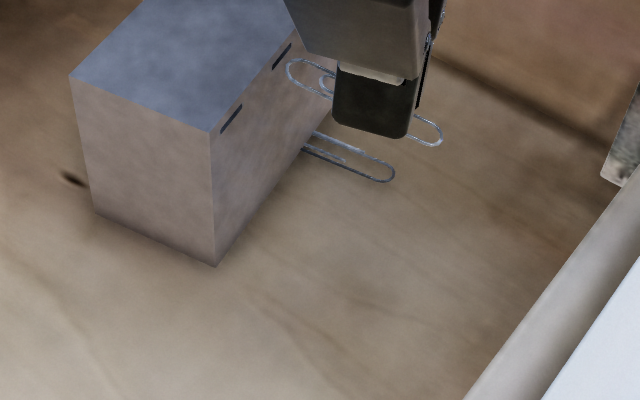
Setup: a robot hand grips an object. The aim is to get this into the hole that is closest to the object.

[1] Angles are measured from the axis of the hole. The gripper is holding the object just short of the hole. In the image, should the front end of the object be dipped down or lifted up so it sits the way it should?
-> down
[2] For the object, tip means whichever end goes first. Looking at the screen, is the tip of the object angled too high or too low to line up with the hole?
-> Too high
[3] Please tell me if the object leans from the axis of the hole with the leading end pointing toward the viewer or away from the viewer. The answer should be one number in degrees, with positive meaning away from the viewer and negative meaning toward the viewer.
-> -16
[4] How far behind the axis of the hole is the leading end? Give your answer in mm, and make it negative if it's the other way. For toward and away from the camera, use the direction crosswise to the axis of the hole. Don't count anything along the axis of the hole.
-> 1.4
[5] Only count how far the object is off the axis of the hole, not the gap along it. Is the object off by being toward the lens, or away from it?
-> Away from the lens, 1.4 mm.
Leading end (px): (285, 64)
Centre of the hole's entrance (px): (281, 56)
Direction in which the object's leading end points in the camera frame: [-0.91, -0.42, -0.03]
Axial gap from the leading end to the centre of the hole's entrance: 1.5 mm
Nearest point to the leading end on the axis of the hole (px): (286, 58)
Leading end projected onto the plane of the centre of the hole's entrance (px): (281, 62)
